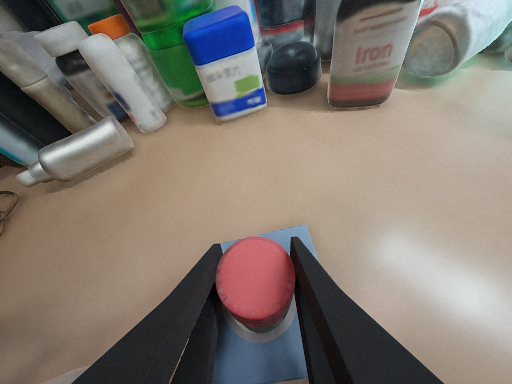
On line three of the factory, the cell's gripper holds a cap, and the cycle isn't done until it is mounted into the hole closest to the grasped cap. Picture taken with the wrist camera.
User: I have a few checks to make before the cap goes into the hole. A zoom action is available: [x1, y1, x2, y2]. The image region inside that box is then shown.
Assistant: [210, 240, 350, 380]
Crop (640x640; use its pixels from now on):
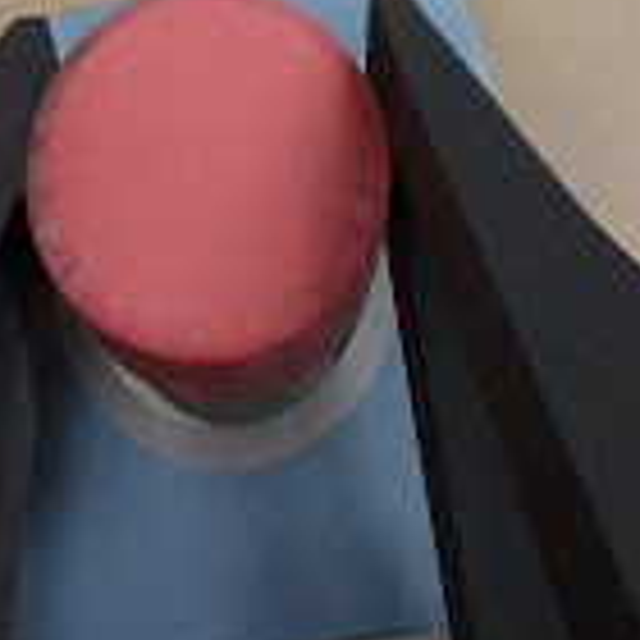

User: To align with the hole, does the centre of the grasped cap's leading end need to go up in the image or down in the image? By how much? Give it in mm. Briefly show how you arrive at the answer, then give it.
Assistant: Leading end at (218, 204), hole at (220, 242)
Gap along the axis ≈ 15.7 mm
Pushed straight in, it lands at (248, 233)
Its miss has a component of 8.2 px up in the image
Scale that way ≈ 9.81 px/mm
Offset = 8.2 / 9.81 = 0.8 mm
Answer: 0.8 mm down

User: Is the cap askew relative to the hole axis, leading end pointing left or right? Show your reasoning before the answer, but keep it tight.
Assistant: Leading end at (218, 204)
10 mm back along its center line: (210, 172)
If it were straight, that would be at (193, 181)
The difference has a component of 16.2 px right
At about 10.73 px/mm, that's 16.2 / 10.73 = 1.5 mm
Its rear end leans asin(1.5 / 10) = 9° that way, so its leading end points left
Answer: Left

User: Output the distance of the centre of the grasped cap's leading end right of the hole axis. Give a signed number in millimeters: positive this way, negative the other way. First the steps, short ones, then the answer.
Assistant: Leading end at (218, 204), hole at (220, 242)
Gap along the axis ≈ 15.7 mm
Pushed straight in, it lands at (248, 233)
Its miss has a component of 28.1 px right
Scale that way ≈ 8.63 px/mm
Offset = 28.1 / 8.63 = 3.3 mm
Answer: 3.3
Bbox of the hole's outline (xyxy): [79, 93, 370, 427]
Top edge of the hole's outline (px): (219, 92)
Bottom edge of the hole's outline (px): (222, 427)
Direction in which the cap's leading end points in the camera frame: [0.08, 0.66, 0.75]
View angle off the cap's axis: 16°
